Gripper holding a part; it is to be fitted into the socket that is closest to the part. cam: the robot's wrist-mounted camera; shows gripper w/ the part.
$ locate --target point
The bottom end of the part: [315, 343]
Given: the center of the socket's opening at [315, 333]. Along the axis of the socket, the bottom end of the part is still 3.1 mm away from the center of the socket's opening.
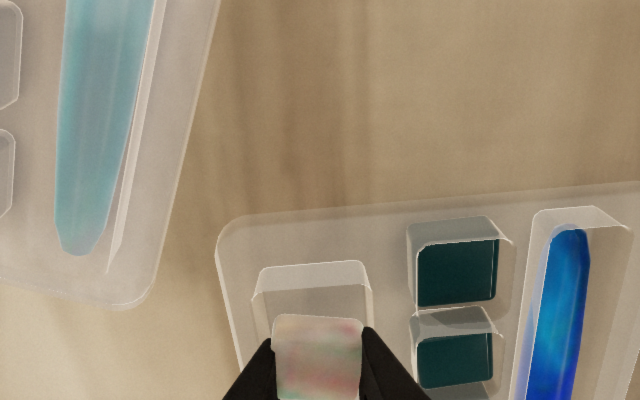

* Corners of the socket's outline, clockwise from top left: [248, 294], [373, 284], [376, 368], [264, 376]
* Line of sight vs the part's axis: 42°
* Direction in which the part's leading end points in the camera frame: [-0.01, -0.42, 0.91]
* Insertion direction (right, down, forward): [-0.02, -0.45, 0.89]
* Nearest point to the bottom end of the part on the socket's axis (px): [316, 342]
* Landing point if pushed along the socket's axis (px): [315, 334]
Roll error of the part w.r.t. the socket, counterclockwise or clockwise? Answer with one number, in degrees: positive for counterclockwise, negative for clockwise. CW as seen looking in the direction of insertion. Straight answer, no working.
-10
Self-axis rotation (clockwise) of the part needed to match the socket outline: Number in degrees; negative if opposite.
-10
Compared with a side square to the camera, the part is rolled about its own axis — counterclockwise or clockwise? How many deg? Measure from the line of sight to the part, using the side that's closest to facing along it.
6° clockwise
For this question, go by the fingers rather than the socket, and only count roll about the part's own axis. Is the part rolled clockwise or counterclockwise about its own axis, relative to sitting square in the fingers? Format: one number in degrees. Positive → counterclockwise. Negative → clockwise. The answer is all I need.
-6
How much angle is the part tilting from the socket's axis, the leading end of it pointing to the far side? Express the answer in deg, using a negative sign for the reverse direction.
2
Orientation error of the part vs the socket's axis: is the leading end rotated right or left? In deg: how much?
0°
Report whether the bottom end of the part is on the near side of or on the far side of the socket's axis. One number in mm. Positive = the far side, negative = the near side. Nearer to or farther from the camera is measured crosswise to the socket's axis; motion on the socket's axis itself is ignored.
0.3
